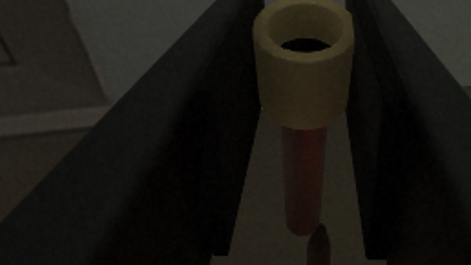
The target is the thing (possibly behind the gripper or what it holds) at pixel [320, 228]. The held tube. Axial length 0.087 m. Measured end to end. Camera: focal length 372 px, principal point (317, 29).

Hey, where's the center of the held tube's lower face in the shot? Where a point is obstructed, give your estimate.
(302, 218)
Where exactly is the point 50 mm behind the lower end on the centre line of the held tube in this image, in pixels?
(304, 132)
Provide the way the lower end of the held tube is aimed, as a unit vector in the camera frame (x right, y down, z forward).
[-0.03, 0.77, 0.63]
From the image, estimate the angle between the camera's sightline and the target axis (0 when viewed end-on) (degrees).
28°
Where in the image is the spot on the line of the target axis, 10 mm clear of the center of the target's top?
(320, 212)
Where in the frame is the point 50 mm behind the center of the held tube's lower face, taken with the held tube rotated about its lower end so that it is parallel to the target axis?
(302, 118)
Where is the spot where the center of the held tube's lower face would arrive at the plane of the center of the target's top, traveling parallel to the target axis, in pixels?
(302, 218)
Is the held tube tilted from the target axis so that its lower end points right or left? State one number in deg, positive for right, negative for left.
-1
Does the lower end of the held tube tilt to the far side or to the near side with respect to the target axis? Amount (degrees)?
Far side, 5°
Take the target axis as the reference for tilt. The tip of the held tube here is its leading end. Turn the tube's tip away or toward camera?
toward
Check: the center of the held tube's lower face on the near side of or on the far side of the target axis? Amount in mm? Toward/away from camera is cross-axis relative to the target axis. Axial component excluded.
Far side, 3.4 mm
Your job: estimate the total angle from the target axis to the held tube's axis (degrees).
5°
